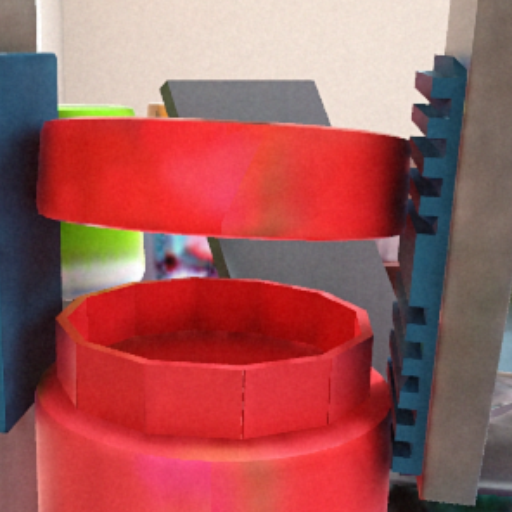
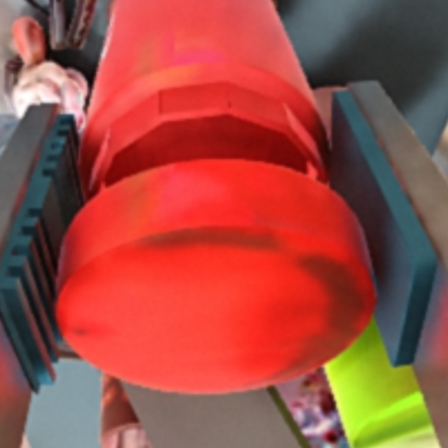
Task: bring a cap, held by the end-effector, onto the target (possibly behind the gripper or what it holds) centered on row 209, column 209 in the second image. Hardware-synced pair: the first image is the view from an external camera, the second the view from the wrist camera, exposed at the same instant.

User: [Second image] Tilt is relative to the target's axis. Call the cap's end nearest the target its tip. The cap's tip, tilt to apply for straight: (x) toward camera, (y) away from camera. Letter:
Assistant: y
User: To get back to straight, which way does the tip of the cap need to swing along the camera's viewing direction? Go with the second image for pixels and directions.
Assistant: Away from the camera
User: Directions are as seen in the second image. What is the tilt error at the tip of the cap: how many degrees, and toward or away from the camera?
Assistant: 6° toward the camera
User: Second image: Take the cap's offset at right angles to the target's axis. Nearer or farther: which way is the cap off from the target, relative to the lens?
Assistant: Farther
